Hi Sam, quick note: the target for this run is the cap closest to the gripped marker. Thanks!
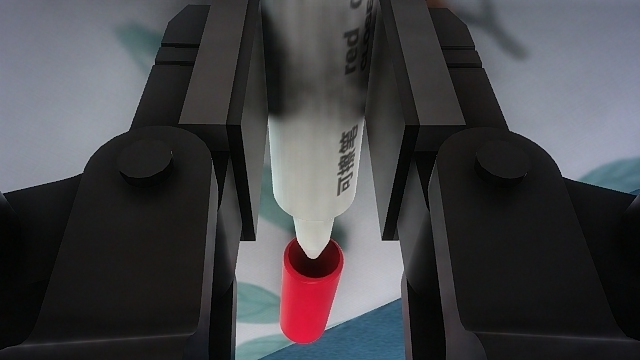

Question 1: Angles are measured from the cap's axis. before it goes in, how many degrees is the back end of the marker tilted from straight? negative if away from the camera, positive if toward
+2°
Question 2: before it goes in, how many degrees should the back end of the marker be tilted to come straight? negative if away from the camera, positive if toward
-2°
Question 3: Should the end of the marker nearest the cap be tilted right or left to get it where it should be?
left
